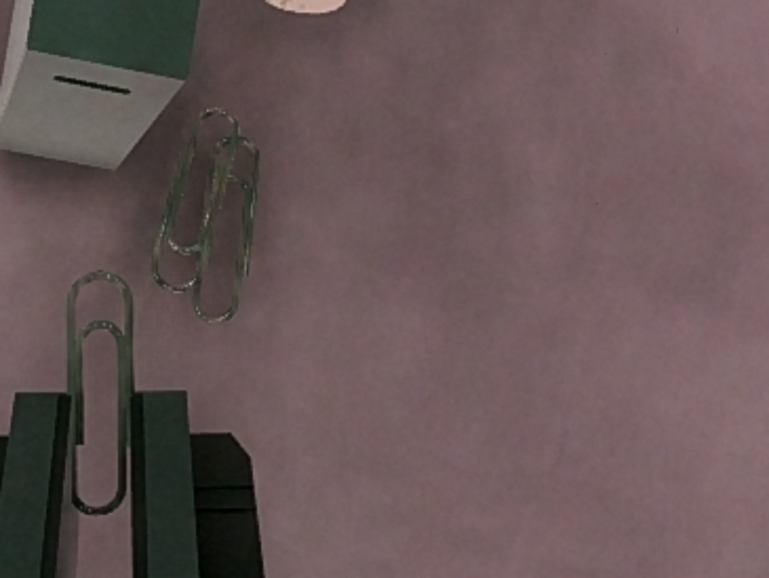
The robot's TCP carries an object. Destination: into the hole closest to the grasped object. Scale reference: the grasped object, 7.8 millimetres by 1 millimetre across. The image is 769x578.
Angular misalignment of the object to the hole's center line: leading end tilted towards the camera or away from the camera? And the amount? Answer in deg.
away, 4°

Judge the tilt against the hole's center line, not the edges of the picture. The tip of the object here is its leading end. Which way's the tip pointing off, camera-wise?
Away from the camera.

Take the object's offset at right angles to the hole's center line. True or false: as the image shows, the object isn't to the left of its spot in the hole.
True

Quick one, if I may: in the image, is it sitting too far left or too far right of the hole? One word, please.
right

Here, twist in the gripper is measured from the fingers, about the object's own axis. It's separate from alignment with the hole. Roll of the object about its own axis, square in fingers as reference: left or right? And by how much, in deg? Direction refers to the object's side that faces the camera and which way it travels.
left, 5°

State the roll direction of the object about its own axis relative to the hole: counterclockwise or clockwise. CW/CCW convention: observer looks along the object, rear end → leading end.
counterclockwise

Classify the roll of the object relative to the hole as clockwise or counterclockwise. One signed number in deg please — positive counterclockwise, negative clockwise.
+15

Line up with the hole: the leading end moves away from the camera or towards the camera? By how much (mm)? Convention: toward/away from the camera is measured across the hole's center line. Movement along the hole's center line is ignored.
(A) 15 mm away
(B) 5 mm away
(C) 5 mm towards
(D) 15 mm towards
B

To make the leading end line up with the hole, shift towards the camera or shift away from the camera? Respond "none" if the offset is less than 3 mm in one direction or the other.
away

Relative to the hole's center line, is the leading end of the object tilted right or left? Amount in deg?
left, 9°
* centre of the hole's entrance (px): x=92, y=85
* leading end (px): x=99, y=270
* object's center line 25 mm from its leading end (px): x=100, y=486
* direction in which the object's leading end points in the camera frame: [-0.01, -0.99, 0.13]
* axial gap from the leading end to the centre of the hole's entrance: 23 mm
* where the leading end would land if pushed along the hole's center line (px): x=129, y=81
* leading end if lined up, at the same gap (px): x=62, y=270
